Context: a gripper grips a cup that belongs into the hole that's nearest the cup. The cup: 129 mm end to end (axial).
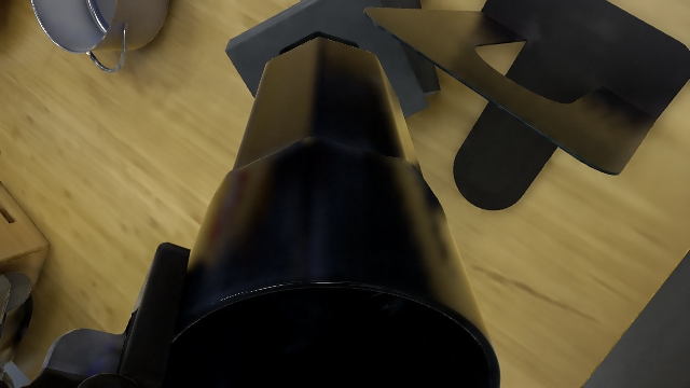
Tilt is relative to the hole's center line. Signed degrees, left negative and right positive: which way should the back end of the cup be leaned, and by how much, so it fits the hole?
+2.6°
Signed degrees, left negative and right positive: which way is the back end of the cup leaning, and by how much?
-2.6°
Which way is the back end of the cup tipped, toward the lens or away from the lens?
Away from the lens
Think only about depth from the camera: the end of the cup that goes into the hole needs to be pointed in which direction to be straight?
Away from the camera
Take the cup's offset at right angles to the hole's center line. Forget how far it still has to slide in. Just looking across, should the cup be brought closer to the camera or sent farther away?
farther away
